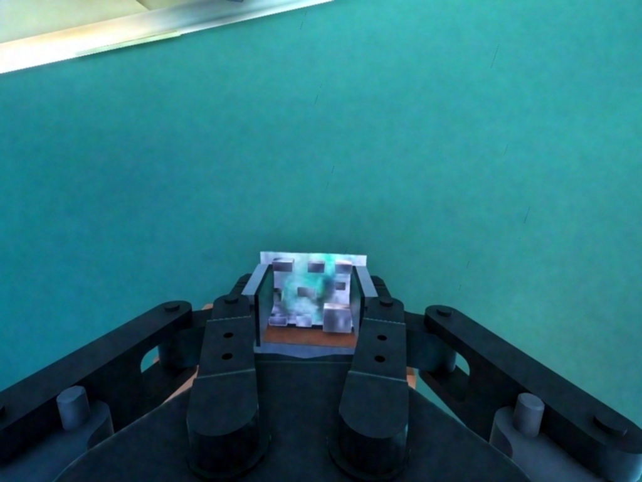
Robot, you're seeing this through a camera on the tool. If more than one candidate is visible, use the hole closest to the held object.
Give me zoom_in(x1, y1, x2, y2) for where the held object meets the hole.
zoom_in(230, 210, 440, 420)
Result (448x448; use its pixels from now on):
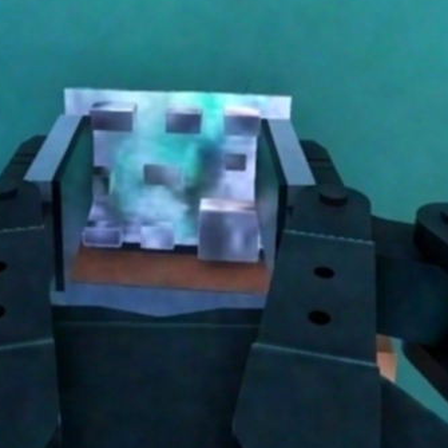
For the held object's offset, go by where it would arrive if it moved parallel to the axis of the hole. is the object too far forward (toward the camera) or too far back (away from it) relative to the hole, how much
too far forward, 8.0 mm
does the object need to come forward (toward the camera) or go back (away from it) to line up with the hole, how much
back, 8.0 mm
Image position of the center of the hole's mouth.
(188, 242)
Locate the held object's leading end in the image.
(173, 251)
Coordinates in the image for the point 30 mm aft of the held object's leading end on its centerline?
(175, 131)
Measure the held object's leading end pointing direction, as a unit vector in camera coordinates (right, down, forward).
[-0.02, 0.97, 0.24]
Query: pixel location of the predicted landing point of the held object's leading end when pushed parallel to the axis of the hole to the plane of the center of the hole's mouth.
(173, 257)
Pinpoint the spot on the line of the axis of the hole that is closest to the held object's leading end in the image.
(188, 235)
